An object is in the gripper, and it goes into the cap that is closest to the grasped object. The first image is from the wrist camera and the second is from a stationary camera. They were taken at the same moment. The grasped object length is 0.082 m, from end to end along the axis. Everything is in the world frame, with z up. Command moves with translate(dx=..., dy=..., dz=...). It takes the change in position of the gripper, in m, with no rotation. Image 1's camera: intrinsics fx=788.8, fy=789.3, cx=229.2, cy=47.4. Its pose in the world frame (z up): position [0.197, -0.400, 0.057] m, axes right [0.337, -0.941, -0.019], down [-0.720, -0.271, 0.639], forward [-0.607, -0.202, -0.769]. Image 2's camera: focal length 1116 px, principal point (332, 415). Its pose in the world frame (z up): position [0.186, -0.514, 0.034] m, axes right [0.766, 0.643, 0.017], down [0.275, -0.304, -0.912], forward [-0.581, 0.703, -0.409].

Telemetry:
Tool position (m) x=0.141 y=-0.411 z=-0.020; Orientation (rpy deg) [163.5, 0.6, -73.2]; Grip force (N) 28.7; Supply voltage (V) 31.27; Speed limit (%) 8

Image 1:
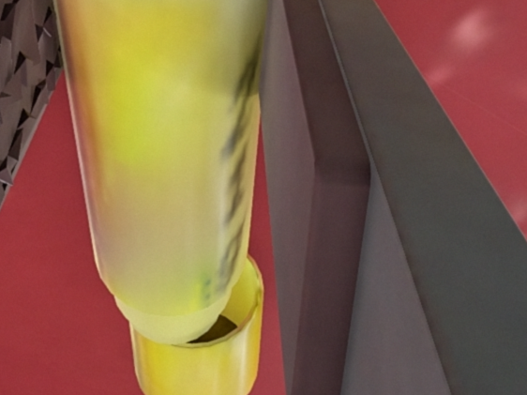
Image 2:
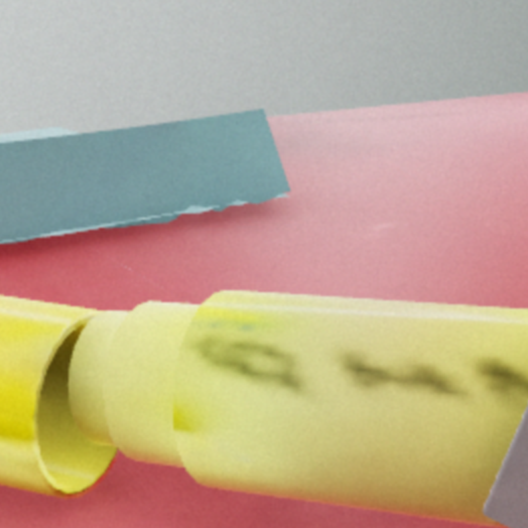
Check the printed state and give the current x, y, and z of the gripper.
x=0.141 y=-0.411 z=-0.020
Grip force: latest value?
28.7 N
